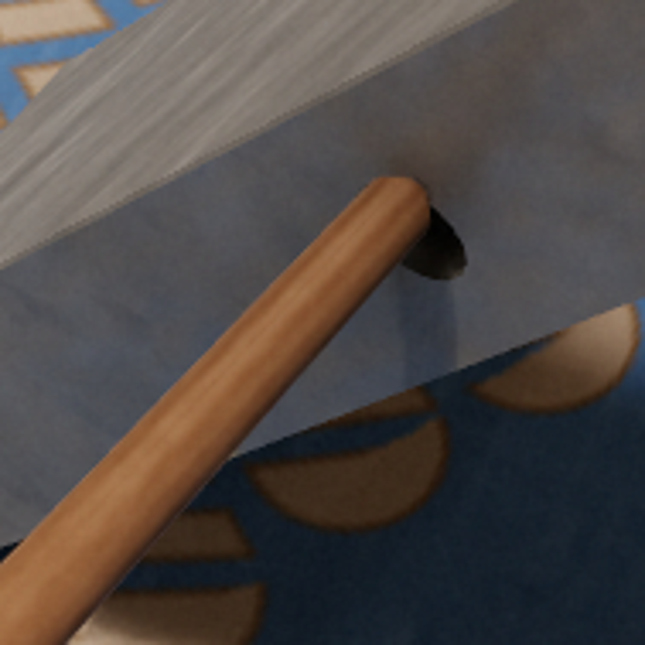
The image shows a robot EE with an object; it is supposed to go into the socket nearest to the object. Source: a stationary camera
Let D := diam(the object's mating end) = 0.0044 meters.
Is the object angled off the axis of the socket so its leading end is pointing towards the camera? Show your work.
Leading end at [410, 193]
20 mm back along its center line: [178, 446]
If it were straight, that would be at [178, 465]
The difference has a component of 13.2 px towards the camera
At about 8.89 px/mm, that's 13.2 / 8.89 = 1.5 mm
Its tail end leans asin(1.5 / 20) = 4° that way, so its leading end points away from the camera
Answer: no

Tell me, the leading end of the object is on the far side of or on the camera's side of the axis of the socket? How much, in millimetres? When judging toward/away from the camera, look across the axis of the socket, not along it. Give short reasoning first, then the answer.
Leading end at [410, 193], socket at [410, 231]
Gap along the axis ≈ 0.3 mm
Pushed straight in, it lands at [413, 190]
Its miss has a component of 33.9 px towards the camera
Scale that way ≈ 9.79 px/mm
Offset = 33.9 / 9.79 = 3.5 mm
Answer: camera's side, 3.5 mm
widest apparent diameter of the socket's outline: 132 px
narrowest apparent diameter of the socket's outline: 64 px
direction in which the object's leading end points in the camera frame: [0.65, -0.61, 0.46]
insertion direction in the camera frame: [0.64, -0.66, 0.40]
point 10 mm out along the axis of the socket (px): [298, 364]
